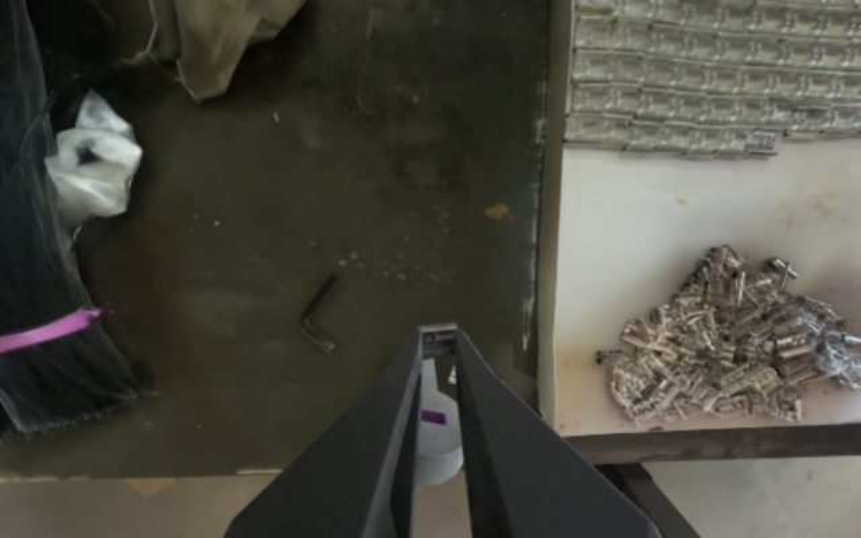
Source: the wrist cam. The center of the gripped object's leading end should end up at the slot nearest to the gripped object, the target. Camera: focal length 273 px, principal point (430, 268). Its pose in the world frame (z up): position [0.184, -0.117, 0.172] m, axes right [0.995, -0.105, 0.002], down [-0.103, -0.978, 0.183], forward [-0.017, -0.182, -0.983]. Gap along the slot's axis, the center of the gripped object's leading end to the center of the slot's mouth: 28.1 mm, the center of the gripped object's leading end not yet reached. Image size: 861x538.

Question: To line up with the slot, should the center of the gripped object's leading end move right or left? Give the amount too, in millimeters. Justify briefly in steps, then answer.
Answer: Leading end at (438, 356), slot at (424, 415)
Gap along the axis ≈ 28.1 mm
Pushed straight in, it lands at (424, 416)
Its miss has a component of 0.1 px left
Scale that way ≈ 2.36 px/mm
Offset = 0.1 / 2.36 = 0.0 mm
So: 0.0 mm

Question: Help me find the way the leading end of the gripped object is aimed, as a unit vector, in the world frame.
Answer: [-0.07, -1.00, -0.04]

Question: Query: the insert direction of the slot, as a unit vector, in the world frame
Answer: [-0.31, -0.95, 0.00]

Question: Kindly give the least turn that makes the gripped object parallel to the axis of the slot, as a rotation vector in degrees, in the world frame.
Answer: [-2, 1, -14]

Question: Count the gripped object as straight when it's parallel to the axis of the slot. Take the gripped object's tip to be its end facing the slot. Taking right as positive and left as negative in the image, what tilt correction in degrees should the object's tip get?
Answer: -13°

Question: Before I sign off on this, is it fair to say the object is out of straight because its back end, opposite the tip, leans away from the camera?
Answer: No

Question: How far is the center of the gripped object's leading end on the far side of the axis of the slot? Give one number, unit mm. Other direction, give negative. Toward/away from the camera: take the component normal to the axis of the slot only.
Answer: -0.4

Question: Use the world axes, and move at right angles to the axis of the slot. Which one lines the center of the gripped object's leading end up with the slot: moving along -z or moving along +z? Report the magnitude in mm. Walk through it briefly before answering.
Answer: Move right ≈ 0.0 mm, along [0.94, -0.30, 0.14]
Move to the far side ≈ 0.4 mm, along [0.13, -0.04, -0.99]
z: 0.0 × 0.14 + 0.4 × -0.99 = -0.4 mm
So: -z, 0.4 mm

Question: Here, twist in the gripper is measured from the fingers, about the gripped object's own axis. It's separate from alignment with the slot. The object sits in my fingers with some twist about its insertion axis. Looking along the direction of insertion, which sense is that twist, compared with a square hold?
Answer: Counterclockwise

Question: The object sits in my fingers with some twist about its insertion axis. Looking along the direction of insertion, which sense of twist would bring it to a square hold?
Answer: Clockwise

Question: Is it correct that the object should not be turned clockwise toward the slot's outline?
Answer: No
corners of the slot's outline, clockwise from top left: (405, 406), (444, 413), (445, 424), (403, 417)
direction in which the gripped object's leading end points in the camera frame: [0.04, 0.98, 0.22]
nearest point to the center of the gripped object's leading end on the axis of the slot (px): (438, 355)
